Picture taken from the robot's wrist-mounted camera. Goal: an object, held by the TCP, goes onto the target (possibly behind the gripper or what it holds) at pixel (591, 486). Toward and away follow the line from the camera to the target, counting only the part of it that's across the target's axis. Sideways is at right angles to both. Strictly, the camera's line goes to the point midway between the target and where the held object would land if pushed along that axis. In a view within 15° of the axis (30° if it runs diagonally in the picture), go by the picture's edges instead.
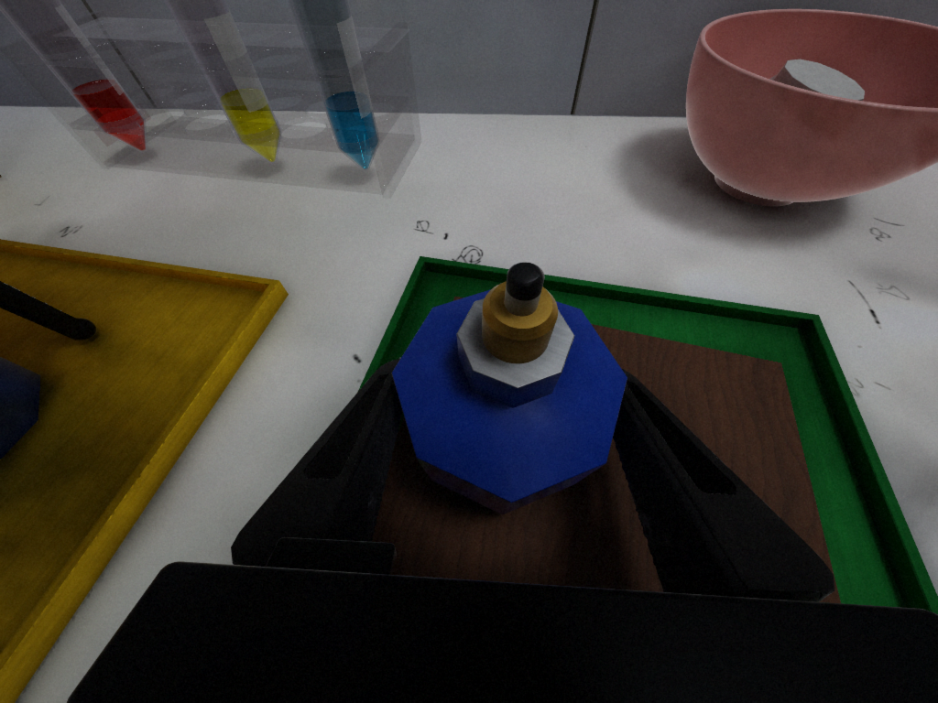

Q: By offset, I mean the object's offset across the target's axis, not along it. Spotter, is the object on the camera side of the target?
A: No
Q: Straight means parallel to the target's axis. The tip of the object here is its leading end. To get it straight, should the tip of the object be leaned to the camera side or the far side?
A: Lean it 3° to the camera side.
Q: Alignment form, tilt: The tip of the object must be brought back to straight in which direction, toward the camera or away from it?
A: The tip must be brought back 3° toward the camera.
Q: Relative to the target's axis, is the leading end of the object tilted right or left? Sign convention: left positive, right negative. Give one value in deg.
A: 2
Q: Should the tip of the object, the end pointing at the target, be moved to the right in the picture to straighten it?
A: Yes
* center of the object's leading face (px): [501, 414]
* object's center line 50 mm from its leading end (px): [513, 347]
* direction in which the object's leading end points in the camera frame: [0.02, 0.50, 0.87]
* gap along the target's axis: 8.2 mm
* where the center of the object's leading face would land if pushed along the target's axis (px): [499, 422]
